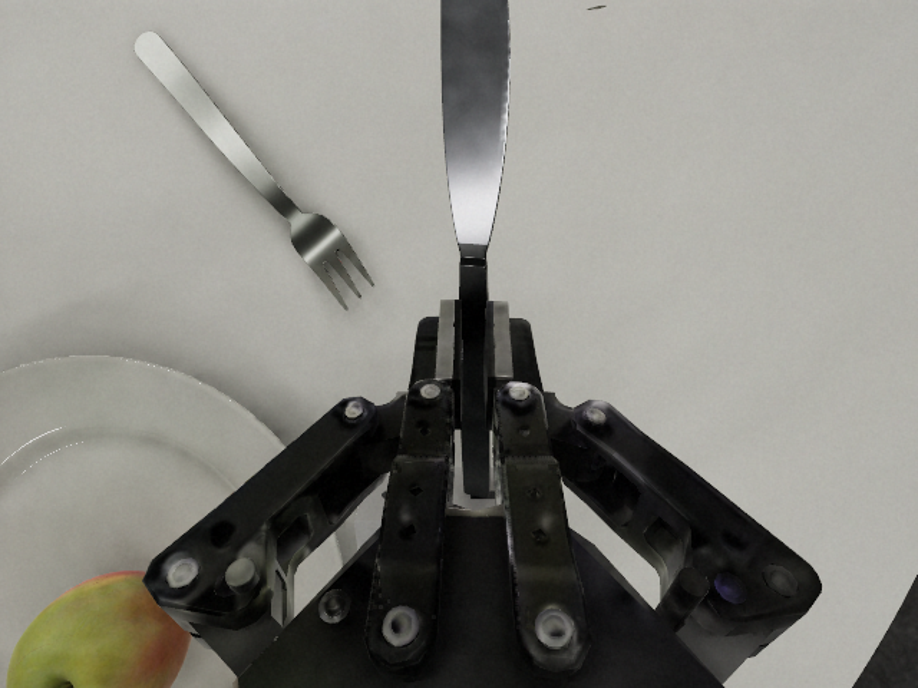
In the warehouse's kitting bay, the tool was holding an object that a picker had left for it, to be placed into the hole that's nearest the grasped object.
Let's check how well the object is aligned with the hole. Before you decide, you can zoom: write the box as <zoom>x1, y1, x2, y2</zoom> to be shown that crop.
<zoom>370, 360, 520, 510</zoom>
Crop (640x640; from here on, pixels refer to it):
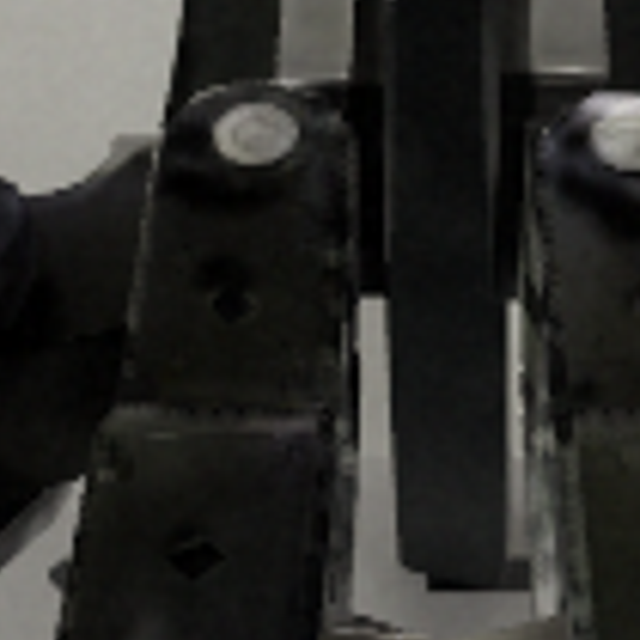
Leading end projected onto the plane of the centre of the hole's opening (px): (453, 571)
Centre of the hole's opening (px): (491, 574)
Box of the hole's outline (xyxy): [426, 556, 558, 593]
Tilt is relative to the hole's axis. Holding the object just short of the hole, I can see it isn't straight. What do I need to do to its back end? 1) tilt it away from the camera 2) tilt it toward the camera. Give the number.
1
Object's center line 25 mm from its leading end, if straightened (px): (452, 363)
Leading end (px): (453, 567)
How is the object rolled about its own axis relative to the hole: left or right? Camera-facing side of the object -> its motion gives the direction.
Left
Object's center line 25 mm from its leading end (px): (452, 395)
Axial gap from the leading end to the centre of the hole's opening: 0.5 mm
